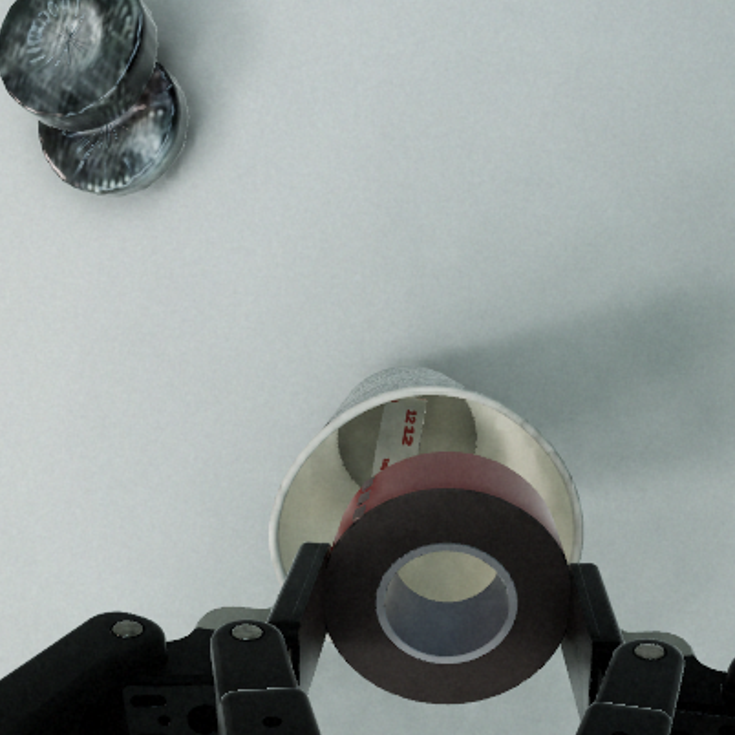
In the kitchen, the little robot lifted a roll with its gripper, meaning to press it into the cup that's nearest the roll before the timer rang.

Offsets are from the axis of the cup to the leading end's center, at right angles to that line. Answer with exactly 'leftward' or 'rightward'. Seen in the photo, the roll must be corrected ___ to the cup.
leftward
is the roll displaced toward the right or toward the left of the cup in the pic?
toward the right
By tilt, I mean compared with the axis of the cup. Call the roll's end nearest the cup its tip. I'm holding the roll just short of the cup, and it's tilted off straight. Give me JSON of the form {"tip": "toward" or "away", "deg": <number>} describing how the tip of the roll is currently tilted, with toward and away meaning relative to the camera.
{"tip": "toward", "deg": 2}
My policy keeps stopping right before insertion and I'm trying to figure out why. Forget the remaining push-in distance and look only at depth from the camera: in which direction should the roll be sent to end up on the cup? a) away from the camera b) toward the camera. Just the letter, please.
a
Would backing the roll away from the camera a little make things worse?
No
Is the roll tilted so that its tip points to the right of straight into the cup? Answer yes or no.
yes
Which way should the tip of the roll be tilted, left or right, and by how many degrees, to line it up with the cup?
Left, 7 degrees
